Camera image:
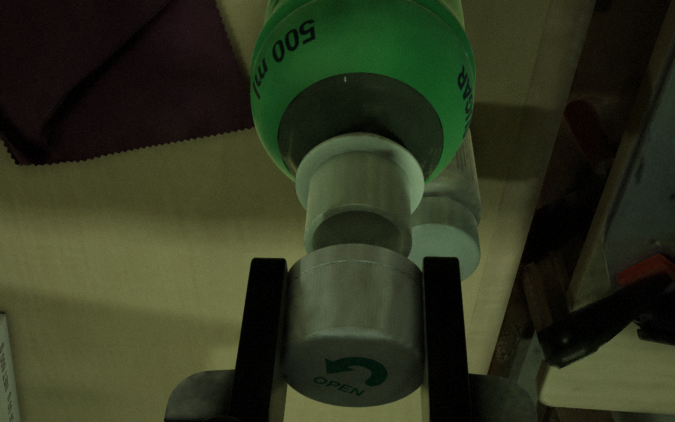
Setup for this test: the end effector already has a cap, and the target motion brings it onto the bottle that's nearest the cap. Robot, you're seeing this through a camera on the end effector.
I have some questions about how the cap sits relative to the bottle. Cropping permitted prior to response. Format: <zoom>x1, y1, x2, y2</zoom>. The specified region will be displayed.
<zoom>220, 150, 470, 400</zoom>
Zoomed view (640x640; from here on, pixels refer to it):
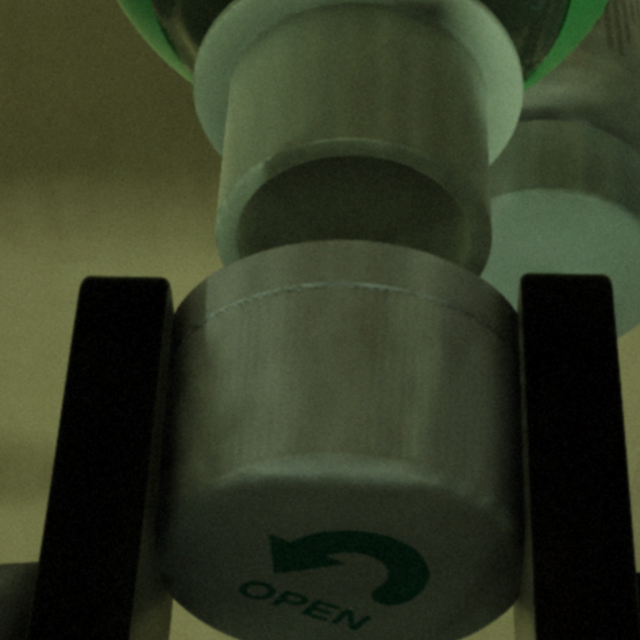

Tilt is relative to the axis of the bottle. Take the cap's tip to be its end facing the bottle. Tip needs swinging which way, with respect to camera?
Away from the camera.

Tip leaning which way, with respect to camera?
Toward the camera.

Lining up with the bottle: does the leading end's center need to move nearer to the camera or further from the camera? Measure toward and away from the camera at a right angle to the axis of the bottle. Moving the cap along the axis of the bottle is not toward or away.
further
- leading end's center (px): [347, 355]
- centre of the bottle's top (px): [353, 242]
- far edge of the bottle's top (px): [350, 335]
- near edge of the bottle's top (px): [356, 139]
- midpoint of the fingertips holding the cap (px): [347, 343]
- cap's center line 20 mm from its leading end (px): [341, 563]
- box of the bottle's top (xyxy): [214, 139, 493, 335]
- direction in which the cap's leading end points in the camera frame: [0.04, -0.73, 0.68]
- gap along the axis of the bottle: 15 mm
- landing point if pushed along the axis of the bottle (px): [351, 229]
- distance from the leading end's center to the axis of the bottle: 2 mm
